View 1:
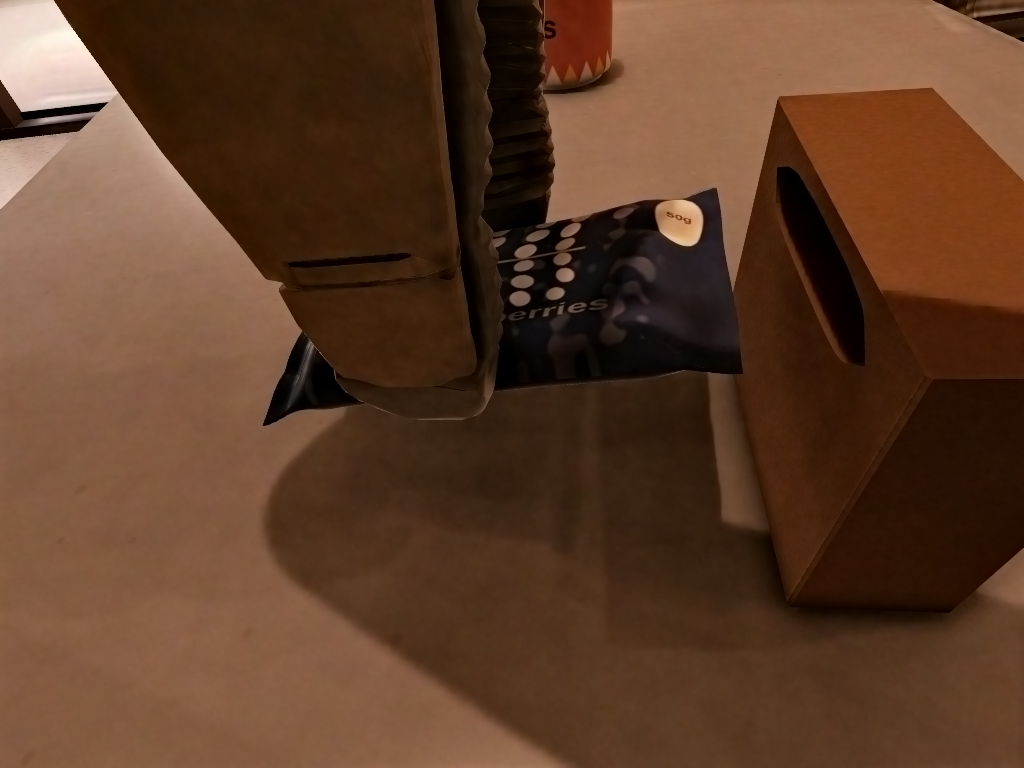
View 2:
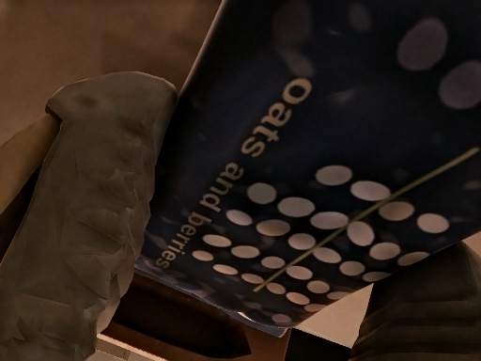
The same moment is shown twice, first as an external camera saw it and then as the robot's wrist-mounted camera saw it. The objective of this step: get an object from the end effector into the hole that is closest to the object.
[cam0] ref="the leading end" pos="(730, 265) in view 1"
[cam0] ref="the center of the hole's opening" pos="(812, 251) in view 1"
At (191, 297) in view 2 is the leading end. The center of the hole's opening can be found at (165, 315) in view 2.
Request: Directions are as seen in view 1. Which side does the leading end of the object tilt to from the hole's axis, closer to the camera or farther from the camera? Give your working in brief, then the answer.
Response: If it were straight, the object would be seen about 77° from end-on
It's seen about 88° from end-on
Its tail end leans 88 - 77 = 11° farther from the camera, so its leading end points closer to the camera
Final answer: Closer
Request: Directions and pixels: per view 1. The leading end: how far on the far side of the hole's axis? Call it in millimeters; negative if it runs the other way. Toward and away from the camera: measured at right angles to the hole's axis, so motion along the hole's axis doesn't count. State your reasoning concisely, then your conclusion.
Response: Leading end at (730, 265), hole at (812, 251)
Gap along the axis ≈ 15.0 mm
Pushed straight in, it lands at (800, 263)
Its miss has a component of 11.4 px farther from the camera
Scale that way ≈ 1.7 px/mm
Offset = 11.4 / 1.7 = 6.7 mm
Final answer: 6.7
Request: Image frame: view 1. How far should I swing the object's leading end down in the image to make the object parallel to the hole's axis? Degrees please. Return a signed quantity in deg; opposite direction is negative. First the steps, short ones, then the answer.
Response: Leading end at (730, 265)
50 mm back along its center line: (520, 295)
If it were straight, that would be at (510, 270)
The difference has a component of 26.3 px down in the image
At about 4.16 px/mm, that's 26.3 / 4.16 = 6.3 mm
Its tail end leans asin(6.3 / 50) = 7° that way, so its leading end points up in the image
Final answer: 7
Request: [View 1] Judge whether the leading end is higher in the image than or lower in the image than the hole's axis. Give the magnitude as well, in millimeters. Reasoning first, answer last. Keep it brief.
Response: Leading end at (730, 265), hole at (812, 251)
Gap along the axis ≈ 15.0 mm
Pushed straight in, it lands at (800, 263)
Its miss has a component of 11.5 px down in the image
Scale that way ≈ 4.73 px/mm
Offset = 11.5 / 4.73 = 2.4 mm
Final answer: Lower, 2.4 mm
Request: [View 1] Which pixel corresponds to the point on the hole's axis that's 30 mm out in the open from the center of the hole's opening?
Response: (666, 255)
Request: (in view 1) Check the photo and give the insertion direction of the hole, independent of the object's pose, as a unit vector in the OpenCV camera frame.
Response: [0.99, 0.00, -0.12]
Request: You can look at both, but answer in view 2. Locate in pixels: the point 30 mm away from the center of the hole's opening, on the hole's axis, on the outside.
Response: (180, 305)
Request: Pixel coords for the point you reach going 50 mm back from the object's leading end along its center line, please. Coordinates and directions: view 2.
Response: (268, 229)
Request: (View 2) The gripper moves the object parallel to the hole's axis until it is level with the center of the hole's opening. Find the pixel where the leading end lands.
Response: (182, 303)
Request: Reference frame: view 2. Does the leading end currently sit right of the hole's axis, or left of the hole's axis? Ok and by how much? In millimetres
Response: Right, 5.8 mm
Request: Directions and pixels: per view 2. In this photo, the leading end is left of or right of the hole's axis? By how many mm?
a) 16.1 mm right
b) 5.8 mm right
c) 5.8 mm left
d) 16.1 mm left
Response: b
